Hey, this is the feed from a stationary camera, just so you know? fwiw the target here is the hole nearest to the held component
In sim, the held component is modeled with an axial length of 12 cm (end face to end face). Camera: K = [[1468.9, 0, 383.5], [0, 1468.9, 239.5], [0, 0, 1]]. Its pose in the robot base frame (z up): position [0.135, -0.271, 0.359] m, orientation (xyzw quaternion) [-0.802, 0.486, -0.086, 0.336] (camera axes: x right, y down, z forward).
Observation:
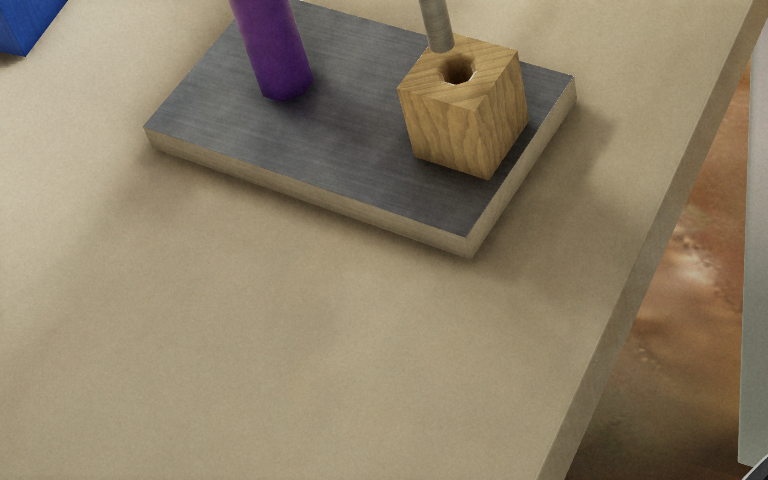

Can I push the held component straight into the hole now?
No. Move the held component 3.1 mm right and 1.5 mm closer to the camera. Then slide it straight in.
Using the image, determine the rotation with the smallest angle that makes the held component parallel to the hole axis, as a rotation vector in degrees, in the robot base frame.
[1, -1, 0]
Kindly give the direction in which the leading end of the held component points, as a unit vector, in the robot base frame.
[-0.02, -0.02, -1.00]
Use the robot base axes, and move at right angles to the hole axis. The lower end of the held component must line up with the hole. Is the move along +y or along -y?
-y
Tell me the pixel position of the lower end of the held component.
(442, 45)
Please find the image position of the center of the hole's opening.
(457, 69)
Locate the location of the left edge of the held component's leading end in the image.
(429, 48)
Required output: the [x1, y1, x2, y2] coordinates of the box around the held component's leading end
[429, 37, 455, 54]
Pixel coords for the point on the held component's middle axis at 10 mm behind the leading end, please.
(437, 22)
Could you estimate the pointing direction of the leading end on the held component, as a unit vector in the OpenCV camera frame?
[0.19, 0.64, 0.74]
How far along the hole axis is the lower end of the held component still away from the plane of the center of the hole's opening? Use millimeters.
10.2 mm
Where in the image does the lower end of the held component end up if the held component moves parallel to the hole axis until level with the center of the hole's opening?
(447, 68)
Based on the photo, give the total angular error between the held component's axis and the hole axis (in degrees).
2
